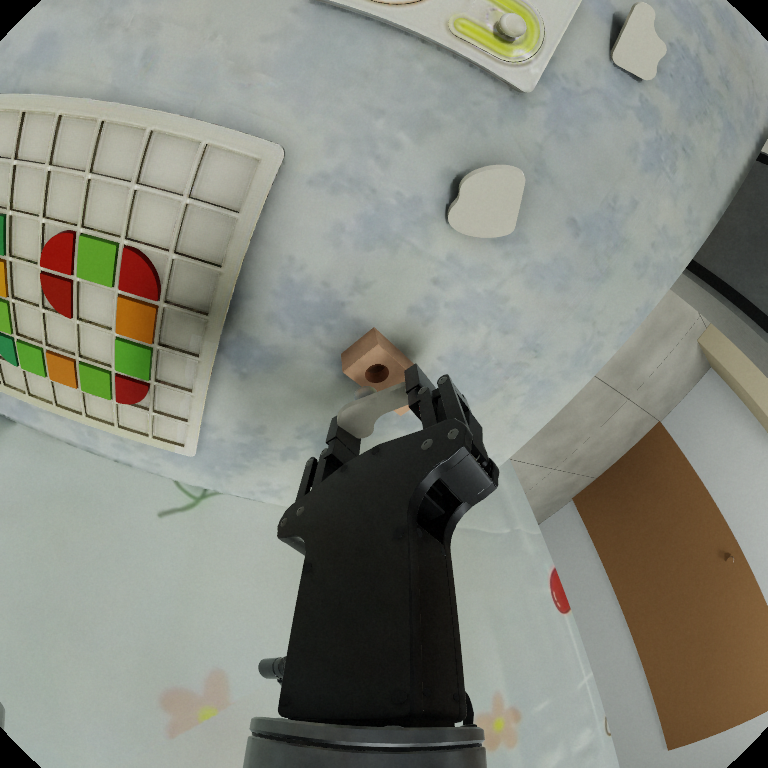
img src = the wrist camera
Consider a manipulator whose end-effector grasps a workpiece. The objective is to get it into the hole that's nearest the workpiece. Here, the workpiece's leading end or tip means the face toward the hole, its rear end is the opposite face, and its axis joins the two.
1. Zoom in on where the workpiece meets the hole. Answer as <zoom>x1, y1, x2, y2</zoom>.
<zoom>290, 330, 400, 440</zoom>
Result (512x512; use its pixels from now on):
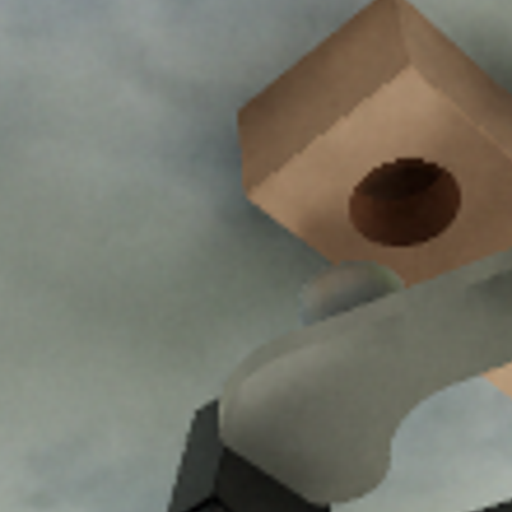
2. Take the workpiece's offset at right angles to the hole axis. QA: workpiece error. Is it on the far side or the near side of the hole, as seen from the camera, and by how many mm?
Near side, 3.3 mm
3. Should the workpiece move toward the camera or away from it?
away
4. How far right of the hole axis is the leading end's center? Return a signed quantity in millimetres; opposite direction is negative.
-8.3
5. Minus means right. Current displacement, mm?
8.3 mm
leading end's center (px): (349, 286)
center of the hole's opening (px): (405, 203)
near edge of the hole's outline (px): (397, 159)
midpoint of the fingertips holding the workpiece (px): (425, 362)
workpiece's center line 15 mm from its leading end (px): (366, 380)
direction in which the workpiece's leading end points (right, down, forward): [-0.16, -0.66, 0.73]
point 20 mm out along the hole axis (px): (429, 315)
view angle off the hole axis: 40 degrees
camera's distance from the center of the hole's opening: 20.3 cm
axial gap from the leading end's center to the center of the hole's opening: 16.3 mm
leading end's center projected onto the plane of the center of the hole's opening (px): (334, 196)
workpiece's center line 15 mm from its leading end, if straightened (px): (365, 379)
